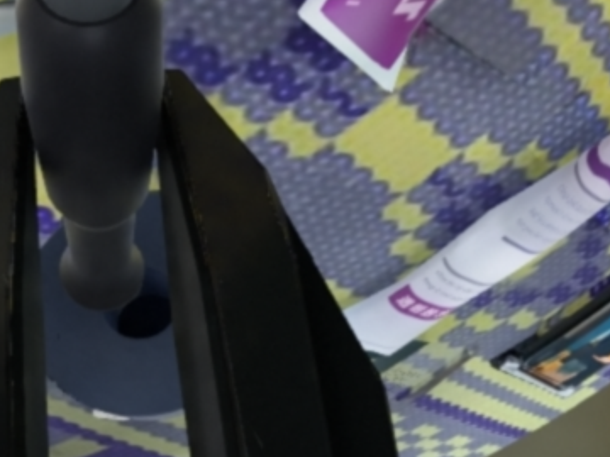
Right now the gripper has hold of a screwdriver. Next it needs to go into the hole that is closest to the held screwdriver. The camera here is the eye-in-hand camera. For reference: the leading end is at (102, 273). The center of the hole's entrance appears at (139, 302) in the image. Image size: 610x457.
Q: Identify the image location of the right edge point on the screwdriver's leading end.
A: (144, 272)
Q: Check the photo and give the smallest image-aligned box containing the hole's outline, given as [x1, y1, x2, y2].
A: [100, 266, 178, 338]
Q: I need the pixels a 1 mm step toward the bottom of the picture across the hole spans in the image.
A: 4.4
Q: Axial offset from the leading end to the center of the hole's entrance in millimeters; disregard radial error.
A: Hard to tell from nearly end-on: roughly 15 to 32 mm. A side view would settle it.
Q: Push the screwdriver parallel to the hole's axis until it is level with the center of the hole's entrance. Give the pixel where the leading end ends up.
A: (114, 294)
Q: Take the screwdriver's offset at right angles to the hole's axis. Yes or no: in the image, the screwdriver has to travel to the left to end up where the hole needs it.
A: No
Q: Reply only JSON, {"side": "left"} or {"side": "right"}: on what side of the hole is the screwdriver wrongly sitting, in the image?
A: {"side": "left"}
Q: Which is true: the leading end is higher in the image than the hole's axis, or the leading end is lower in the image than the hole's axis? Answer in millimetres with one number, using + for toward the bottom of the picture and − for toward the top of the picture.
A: -2.1
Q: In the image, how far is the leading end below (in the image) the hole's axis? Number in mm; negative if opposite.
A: -2.1
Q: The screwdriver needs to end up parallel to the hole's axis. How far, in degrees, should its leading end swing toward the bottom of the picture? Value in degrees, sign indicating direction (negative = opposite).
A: -2
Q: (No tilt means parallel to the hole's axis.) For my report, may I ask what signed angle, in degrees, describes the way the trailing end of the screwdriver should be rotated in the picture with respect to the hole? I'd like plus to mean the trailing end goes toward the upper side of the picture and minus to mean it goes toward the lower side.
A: -2°
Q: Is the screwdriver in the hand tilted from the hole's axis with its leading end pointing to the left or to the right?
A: left
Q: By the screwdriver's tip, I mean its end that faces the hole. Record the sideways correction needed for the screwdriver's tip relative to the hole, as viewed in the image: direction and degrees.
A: Right, 6°
